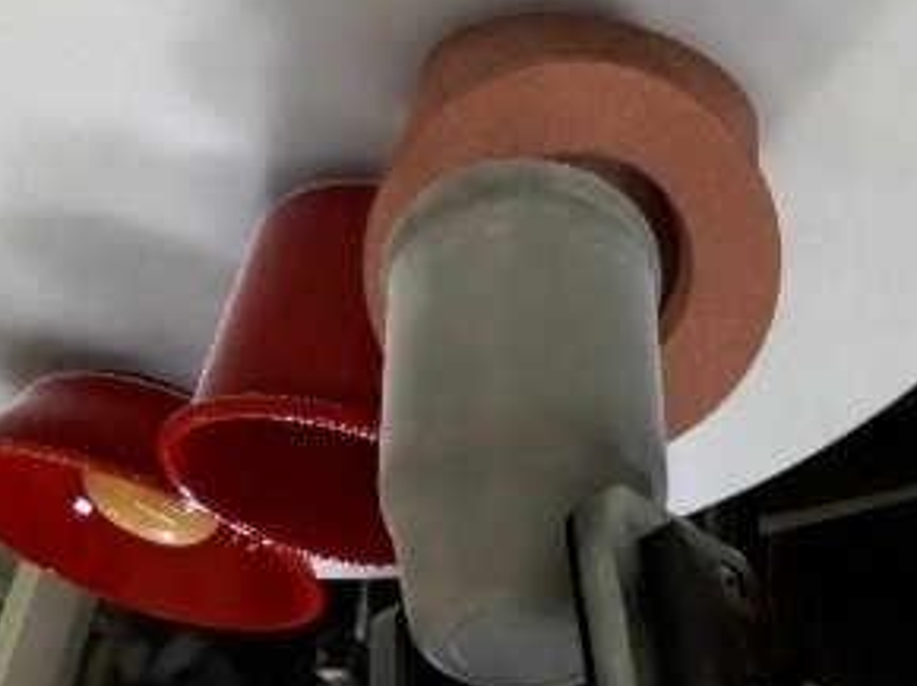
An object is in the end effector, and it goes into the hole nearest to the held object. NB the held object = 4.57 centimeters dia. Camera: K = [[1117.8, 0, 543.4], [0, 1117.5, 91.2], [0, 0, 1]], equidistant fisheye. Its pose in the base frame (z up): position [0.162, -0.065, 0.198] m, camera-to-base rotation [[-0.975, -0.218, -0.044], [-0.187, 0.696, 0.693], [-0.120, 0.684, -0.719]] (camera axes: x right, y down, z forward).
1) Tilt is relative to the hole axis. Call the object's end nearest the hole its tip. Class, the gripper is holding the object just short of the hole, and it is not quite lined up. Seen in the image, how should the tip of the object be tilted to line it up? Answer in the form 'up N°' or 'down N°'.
down 27°
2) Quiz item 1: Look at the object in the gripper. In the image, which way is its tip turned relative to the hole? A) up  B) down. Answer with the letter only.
A
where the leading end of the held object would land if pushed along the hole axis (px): [517, 229]
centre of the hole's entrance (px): [575, 270]
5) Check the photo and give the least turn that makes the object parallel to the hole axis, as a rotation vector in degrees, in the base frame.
[27, 4, 4]
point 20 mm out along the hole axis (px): [581, 291]
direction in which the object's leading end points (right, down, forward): [-0.02, -0.50, 0.87]
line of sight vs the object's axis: 39°
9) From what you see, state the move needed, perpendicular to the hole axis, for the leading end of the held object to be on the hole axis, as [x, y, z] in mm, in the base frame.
[-13.3, 4.3, 3.9]
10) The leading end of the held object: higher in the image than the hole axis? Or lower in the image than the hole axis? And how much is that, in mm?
higher, 9 mm
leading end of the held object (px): [521, 271]
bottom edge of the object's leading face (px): [521, 370]
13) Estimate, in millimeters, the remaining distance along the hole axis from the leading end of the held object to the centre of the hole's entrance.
Hard to tell from nearly end-on: about 34 to 58 mm. A look from the side would settle it.
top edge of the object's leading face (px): [521, 155]
